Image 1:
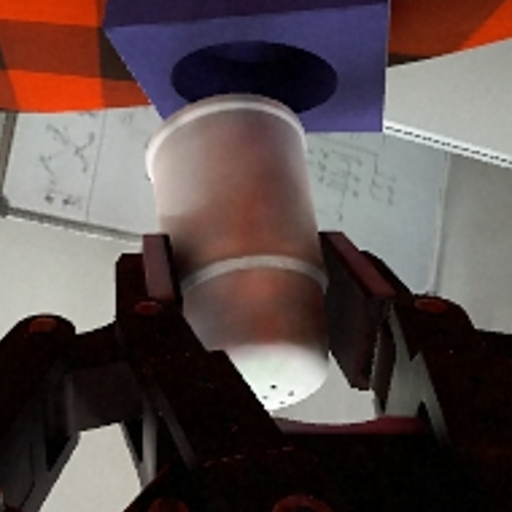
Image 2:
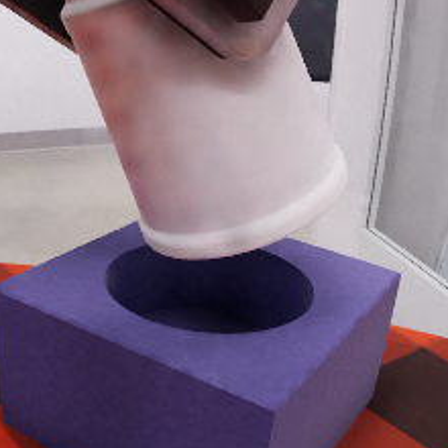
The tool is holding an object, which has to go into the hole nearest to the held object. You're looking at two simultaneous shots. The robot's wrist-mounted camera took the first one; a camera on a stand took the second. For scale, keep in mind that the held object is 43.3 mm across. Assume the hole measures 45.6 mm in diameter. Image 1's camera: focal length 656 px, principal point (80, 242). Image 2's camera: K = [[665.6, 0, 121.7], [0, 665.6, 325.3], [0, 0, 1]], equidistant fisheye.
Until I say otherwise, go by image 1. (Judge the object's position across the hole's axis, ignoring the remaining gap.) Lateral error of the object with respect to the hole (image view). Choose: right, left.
Left
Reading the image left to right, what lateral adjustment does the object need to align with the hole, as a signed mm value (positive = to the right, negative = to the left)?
+5.5 mm
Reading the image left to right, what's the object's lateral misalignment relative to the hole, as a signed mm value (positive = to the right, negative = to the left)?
-5.5 mm
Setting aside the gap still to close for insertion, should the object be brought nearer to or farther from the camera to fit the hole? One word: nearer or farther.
nearer
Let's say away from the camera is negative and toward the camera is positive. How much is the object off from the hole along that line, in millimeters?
-2.6 mm
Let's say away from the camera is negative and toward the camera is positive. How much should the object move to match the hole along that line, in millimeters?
+2.6 mm
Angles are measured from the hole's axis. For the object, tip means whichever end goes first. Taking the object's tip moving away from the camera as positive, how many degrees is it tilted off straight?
21.5°
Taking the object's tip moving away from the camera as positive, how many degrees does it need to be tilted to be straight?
-21.5°
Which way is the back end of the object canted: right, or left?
It's canted right.
